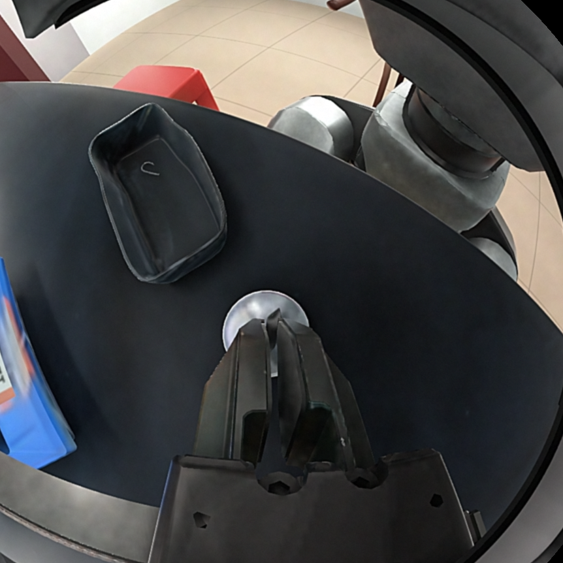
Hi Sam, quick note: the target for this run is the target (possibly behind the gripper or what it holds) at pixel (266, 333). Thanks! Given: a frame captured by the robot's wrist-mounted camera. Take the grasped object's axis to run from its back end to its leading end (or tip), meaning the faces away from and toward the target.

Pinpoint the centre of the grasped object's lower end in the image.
(272, 330)

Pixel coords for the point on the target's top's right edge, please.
(309, 332)

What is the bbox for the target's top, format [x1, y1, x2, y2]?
[223, 290, 309, 376]

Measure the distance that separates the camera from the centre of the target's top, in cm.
11.5 cm

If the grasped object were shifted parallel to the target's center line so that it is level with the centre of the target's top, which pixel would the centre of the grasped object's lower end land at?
(272, 331)

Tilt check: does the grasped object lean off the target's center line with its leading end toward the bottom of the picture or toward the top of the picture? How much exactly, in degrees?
Hard to tell from this view: somewhere between 25 degrees up and 19 degrees down. A closer look or another angle would help.

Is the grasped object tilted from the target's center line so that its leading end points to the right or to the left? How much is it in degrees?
Can't tell exactly from this view: somewhere between 24 degrees left and 20 degrees right. A closer look or another angle would help.

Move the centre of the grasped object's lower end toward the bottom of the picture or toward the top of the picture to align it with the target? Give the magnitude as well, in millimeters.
0.6 mm down

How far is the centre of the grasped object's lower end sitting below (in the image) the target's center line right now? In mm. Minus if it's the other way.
-0.6

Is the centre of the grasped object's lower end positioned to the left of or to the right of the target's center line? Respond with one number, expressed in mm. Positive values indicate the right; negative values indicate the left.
2.5

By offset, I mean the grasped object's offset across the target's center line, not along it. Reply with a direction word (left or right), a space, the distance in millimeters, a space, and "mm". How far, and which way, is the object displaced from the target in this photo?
right 2.5 mm

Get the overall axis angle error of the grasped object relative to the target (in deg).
21

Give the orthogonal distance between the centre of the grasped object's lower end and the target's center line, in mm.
2.6
